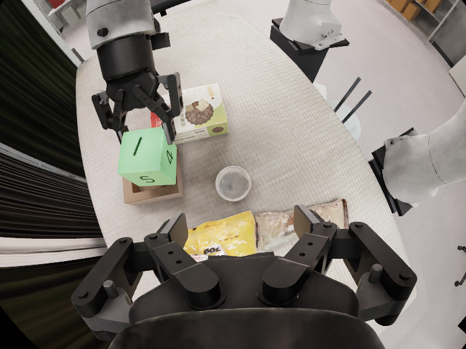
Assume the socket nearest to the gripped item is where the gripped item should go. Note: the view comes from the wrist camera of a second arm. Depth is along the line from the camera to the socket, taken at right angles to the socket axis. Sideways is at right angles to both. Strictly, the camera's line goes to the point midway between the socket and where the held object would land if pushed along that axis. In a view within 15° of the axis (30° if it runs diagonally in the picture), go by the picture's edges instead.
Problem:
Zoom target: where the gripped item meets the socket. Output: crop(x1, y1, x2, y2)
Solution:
crop(90, 120, 210, 240)
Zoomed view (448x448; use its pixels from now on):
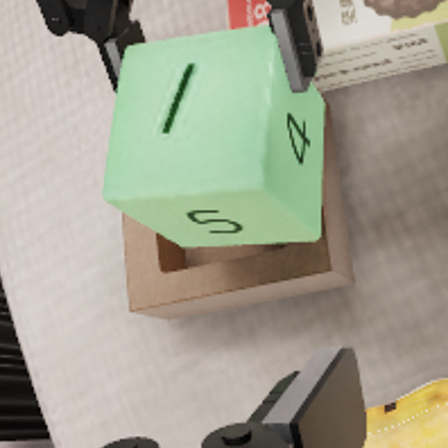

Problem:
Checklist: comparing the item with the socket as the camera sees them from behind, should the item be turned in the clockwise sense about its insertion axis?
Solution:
No

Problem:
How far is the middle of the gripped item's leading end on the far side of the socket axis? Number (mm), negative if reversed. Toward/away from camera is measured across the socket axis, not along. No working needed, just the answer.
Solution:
-25.2

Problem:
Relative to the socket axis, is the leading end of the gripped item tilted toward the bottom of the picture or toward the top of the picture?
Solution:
down

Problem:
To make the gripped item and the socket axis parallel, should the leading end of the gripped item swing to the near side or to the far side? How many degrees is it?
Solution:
3.0° to the far side
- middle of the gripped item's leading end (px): (252, 173)
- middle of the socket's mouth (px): (213, 193)
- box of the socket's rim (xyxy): [149, 112, 288, 275]
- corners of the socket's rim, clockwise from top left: (149, 145), (273, 112), (288, 247), (157, 275)
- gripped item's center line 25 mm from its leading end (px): (230, 152)
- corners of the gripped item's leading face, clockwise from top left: (193, 113), (329, 99), (321, 241), (178, 248)
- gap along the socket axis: 22.9 mm
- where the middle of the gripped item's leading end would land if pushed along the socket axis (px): (270, 186)
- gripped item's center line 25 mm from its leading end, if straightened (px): (230, 157)
